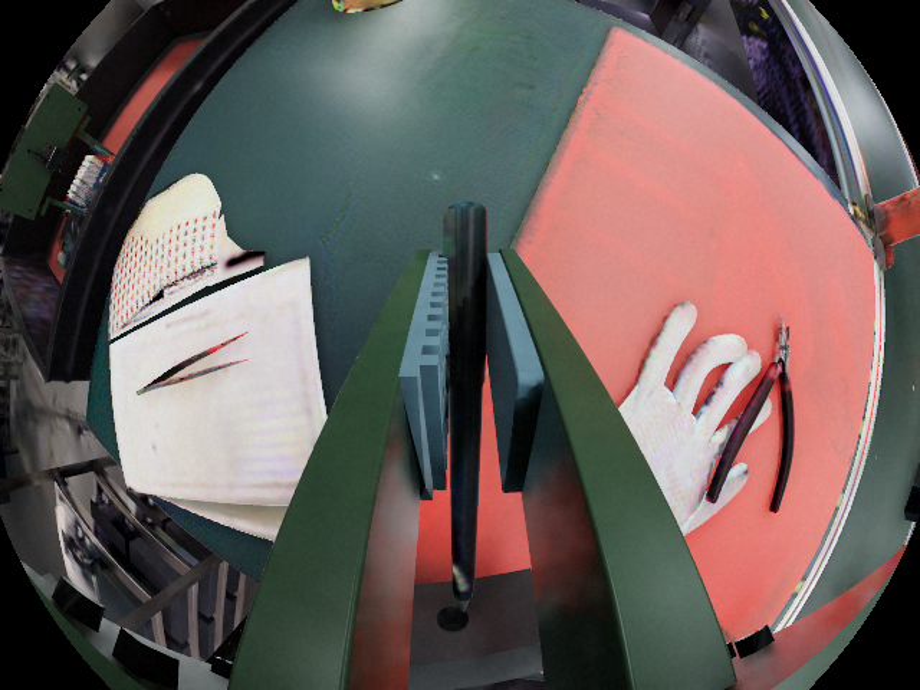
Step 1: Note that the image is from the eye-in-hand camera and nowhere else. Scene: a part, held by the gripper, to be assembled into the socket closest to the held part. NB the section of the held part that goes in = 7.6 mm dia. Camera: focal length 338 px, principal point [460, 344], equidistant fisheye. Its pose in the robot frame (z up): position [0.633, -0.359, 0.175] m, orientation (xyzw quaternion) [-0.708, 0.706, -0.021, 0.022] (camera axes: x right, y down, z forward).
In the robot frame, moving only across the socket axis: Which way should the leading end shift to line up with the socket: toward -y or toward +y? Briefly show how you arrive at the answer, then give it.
Move to the right ≈ -4.2 mm, along [0.00, -1.00, -0.01]
Move away from the viewer ≈ -2.6 mm, along [0.30, 0.01, -0.95]
y: -4.2 × -1.0 + -2.6 × 0.01 = 4.2 mm
=> +y

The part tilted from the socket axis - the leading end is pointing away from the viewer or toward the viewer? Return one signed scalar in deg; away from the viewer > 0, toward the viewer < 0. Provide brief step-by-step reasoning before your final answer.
If it were straight, the part would be seen about 31° from end-on
It's seen about 30° from end-on
Its back end leans 31 - 30 = 1° toward the viewer, so its leading end points away from the viewer
=> 1

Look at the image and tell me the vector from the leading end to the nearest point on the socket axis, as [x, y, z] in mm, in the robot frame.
[-0.8, 4.2, 2.5]

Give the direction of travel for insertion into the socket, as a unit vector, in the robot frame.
[-0.95, 0.00, -0.30]

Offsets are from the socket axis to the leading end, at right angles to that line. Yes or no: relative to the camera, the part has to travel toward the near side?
Yes

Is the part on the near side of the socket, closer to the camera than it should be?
No
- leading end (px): [462, 610]
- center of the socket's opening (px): [452, 618]
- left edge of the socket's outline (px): [436, 618]
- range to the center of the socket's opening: 15.1 cm
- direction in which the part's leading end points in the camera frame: [0.00, 0.97, 0.26]
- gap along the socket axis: 2.7 mm
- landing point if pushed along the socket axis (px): [462, 613]
